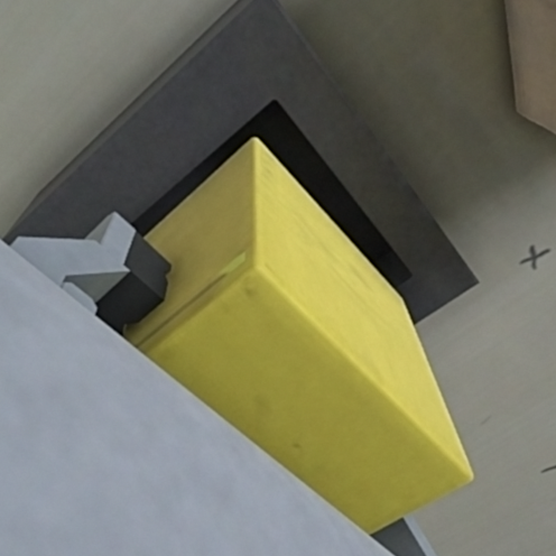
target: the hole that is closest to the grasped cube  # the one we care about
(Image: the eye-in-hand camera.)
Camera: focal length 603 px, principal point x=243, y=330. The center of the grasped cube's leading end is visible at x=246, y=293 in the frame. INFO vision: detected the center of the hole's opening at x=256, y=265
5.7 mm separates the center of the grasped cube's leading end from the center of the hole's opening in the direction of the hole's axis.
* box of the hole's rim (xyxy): [94, 97, 413, 392]
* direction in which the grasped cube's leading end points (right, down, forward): [0.01, -0.56, 0.83]
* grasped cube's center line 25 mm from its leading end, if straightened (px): x=249, y=345
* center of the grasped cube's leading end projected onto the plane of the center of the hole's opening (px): x=245, y=283

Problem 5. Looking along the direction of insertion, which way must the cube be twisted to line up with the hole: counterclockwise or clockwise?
clockwise

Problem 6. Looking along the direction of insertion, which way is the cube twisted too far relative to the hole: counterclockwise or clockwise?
counterclockwise

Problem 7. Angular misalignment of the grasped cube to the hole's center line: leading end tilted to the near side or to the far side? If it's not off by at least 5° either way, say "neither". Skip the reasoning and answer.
neither

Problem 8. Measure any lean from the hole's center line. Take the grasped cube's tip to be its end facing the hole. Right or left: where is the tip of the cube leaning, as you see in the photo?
right

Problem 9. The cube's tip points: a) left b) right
b

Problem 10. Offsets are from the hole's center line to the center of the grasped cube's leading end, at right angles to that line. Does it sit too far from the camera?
Yes.

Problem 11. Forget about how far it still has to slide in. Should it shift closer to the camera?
Yes
